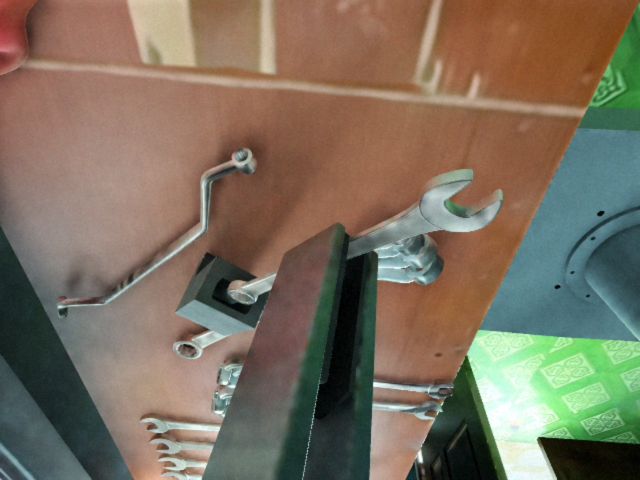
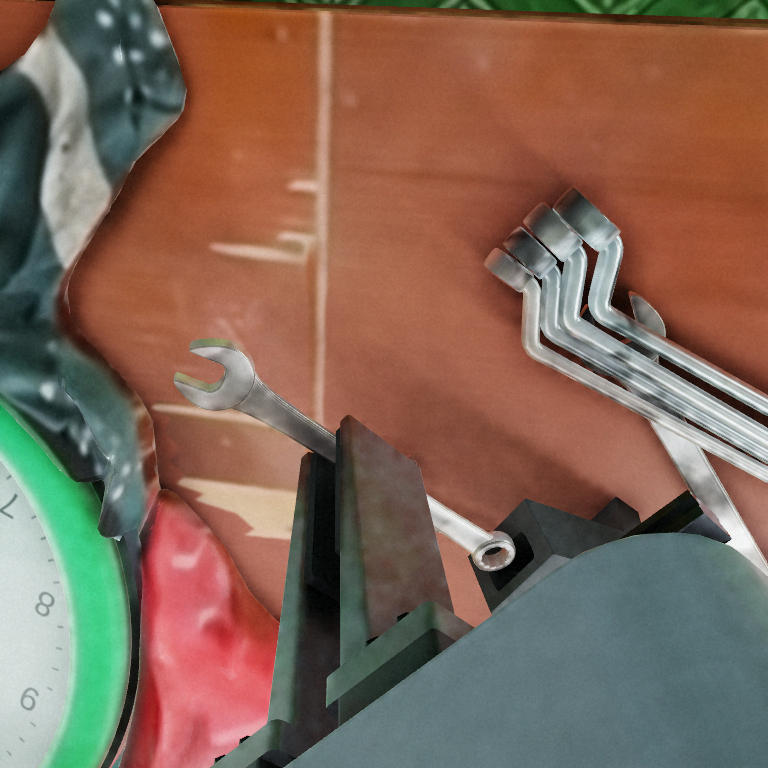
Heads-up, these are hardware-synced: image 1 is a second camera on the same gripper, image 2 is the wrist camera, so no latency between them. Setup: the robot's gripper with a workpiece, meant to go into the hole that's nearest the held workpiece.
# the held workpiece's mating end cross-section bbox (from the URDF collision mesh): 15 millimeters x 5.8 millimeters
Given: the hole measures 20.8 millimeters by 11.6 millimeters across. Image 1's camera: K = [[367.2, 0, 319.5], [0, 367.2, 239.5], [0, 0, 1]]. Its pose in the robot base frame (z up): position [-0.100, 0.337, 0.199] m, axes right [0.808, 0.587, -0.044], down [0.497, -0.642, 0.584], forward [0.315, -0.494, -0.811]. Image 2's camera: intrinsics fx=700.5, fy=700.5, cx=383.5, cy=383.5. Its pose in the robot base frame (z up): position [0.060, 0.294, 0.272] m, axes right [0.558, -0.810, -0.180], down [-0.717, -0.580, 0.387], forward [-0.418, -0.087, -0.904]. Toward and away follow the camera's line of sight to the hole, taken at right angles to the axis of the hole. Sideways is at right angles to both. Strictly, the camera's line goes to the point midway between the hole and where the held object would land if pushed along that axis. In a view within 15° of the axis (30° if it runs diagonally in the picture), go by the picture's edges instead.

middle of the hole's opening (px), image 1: (234, 296)
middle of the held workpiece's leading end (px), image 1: (235, 295)
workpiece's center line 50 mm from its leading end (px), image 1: (296, 270)
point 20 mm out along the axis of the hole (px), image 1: (247, 289)
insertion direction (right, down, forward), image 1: [-0.49, 0.28, 0.83]
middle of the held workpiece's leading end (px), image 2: (507, 560)
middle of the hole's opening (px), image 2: (510, 561)
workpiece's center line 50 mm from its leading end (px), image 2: (405, 495)
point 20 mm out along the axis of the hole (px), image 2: (467, 550)
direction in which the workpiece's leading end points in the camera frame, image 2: [0.72, 0.52, 0.46]
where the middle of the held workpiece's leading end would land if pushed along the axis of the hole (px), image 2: (510, 560)
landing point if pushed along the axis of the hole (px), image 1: (234, 296)
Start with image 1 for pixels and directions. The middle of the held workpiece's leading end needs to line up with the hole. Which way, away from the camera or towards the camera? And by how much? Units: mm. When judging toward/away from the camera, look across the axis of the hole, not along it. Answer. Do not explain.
towards, 0.2 mm
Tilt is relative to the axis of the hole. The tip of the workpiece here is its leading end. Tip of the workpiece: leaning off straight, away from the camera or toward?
Toward
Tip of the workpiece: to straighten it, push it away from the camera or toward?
Away
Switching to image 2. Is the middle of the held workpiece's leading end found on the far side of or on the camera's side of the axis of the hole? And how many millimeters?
0.0 mm
